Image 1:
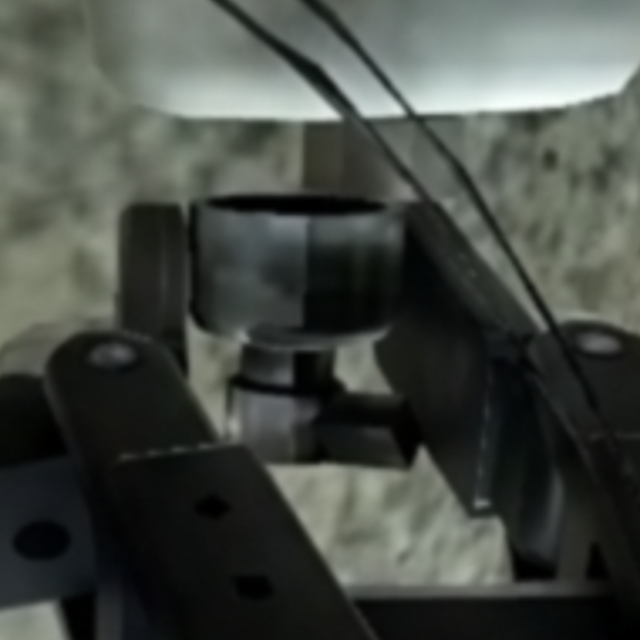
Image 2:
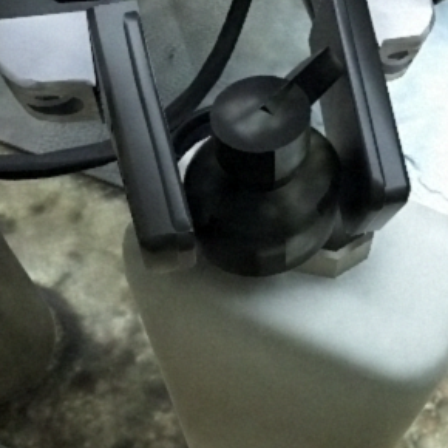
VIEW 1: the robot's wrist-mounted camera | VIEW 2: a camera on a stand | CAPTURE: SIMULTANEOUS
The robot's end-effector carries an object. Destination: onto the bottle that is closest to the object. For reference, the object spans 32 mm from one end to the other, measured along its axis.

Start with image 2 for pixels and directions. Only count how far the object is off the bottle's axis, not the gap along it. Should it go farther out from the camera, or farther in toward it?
Farther out from the camera, 2.6 mm.

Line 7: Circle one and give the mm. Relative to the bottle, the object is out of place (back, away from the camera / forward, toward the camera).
Forward, toward the camera, 2.6 mm

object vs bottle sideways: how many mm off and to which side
10.3 mm, left
